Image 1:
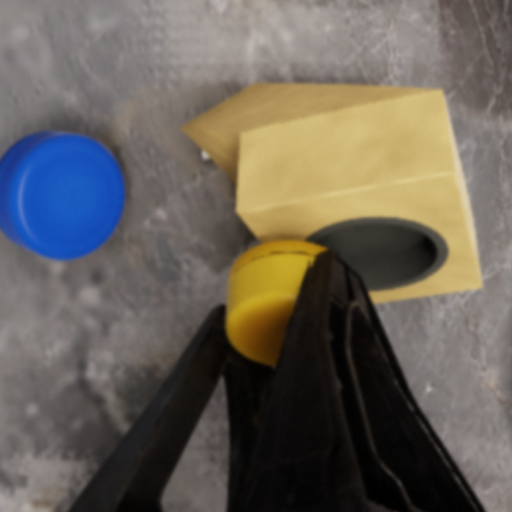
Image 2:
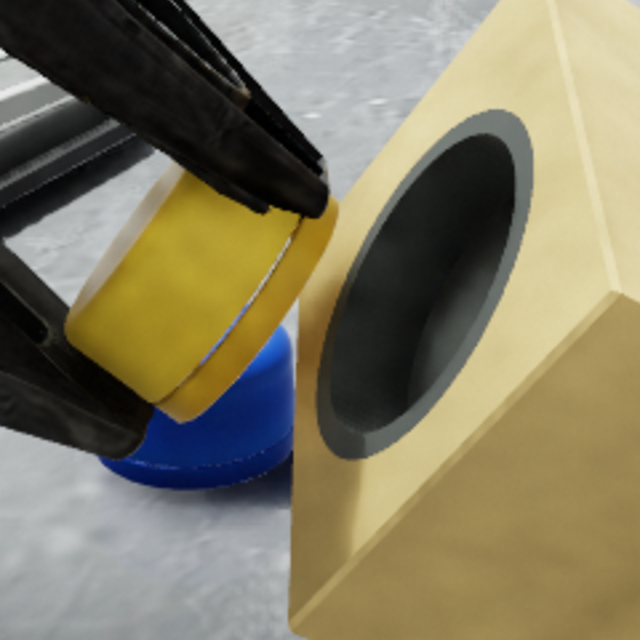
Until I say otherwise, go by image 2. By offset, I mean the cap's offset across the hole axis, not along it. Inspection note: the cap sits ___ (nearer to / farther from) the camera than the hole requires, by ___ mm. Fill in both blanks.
Farther from, 18.5 mm
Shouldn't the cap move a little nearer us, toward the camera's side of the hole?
Yes
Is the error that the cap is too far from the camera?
Yes
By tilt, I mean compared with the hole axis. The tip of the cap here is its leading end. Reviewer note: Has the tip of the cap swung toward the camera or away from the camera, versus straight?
The tip has swung 7° toward the camera.
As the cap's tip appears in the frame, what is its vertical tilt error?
Tip tilted down
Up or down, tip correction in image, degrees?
Up 10°
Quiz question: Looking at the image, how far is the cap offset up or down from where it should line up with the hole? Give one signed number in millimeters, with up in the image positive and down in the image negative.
-10.2 mm
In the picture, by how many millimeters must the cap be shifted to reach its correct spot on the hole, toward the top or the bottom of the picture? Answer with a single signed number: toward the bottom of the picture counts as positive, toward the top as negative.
-10.2 mm
